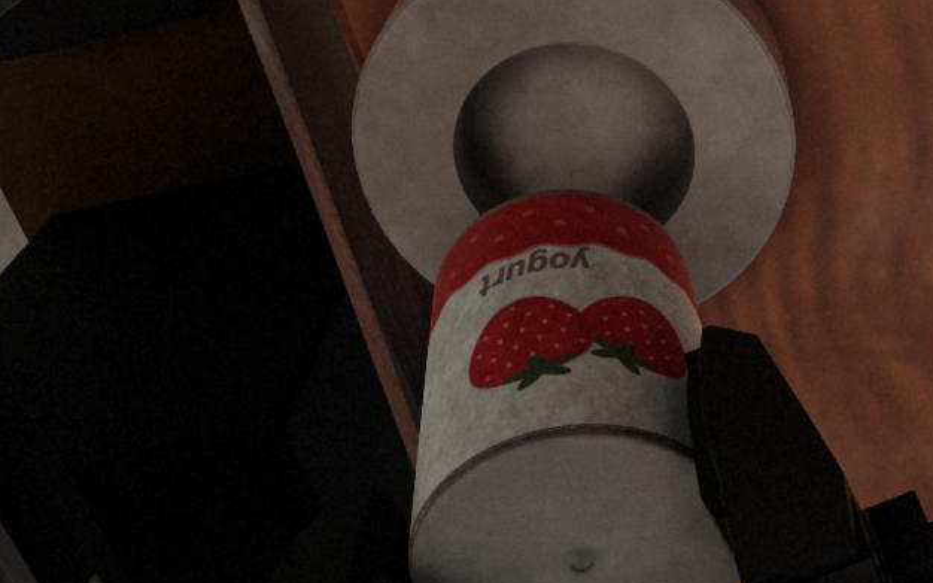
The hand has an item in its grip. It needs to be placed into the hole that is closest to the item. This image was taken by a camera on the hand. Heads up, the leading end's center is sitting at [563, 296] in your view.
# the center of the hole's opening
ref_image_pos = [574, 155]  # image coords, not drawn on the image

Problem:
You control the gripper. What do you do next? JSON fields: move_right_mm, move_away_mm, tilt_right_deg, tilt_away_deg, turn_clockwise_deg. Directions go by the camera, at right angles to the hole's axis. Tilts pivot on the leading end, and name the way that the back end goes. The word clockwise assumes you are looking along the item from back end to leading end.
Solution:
{"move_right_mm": -1.9, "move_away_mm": -12.2, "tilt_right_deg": -7, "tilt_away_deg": 0, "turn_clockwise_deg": 0}
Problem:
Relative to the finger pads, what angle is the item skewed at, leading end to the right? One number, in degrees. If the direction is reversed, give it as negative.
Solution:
0
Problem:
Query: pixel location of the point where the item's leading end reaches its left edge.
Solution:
[435, 286]
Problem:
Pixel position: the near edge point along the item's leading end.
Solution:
[580, 188]
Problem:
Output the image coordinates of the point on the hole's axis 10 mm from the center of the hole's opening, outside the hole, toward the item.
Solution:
[570, 180]
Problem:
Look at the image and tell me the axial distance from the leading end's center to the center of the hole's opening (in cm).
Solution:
2.86
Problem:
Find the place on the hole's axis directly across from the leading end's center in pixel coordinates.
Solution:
[561, 234]
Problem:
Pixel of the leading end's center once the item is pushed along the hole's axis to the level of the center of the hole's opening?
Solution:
[575, 212]
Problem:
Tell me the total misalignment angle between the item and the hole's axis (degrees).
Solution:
7
